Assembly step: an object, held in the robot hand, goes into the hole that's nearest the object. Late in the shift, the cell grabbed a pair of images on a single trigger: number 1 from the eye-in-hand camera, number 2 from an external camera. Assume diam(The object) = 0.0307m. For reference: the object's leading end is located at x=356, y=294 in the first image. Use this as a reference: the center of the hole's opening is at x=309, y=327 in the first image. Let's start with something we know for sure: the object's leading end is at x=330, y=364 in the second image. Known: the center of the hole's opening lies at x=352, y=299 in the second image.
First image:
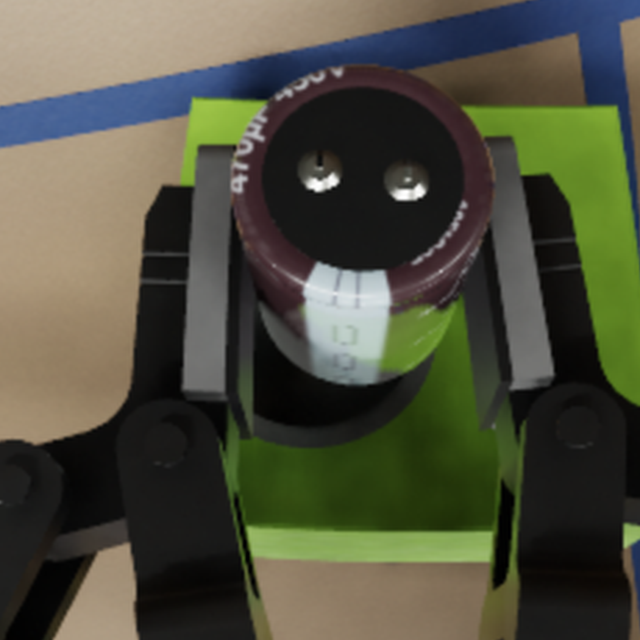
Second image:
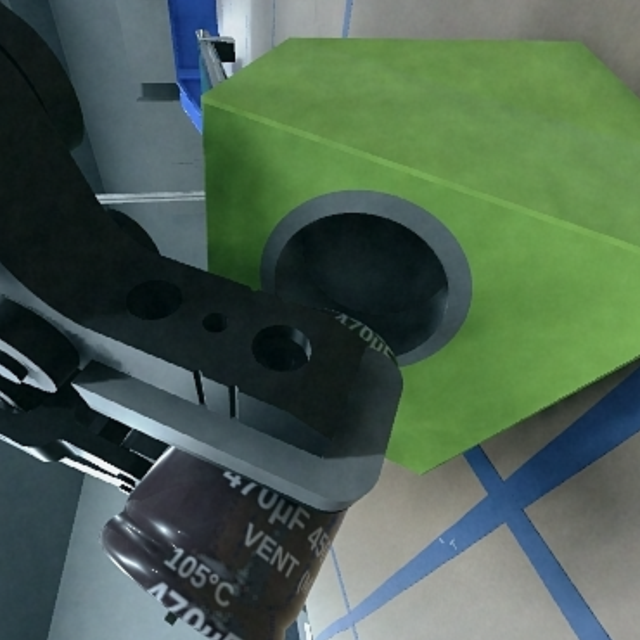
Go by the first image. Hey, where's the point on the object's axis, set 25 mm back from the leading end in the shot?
x=359, y=245
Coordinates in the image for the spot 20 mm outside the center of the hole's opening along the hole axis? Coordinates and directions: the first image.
x=304, y=282
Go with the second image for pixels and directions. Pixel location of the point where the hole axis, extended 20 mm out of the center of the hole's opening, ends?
x=320, y=368
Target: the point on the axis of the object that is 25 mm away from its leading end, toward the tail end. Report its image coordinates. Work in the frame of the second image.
x=270, y=459
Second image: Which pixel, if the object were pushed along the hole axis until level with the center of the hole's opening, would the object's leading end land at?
x=347, y=327
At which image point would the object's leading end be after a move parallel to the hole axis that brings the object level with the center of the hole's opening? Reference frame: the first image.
x=355, y=320
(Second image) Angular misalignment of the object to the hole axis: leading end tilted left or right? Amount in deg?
6.7° right
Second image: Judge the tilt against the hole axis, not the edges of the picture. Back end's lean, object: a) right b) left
b
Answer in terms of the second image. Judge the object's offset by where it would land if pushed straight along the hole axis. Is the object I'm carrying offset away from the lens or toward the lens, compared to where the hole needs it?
It's offset away from the lens.
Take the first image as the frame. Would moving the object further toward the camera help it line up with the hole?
Yes
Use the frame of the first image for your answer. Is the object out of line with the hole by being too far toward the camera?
No
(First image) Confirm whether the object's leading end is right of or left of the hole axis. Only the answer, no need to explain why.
right
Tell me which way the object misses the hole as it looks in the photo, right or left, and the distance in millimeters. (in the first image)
Right, 7.9 millimeters
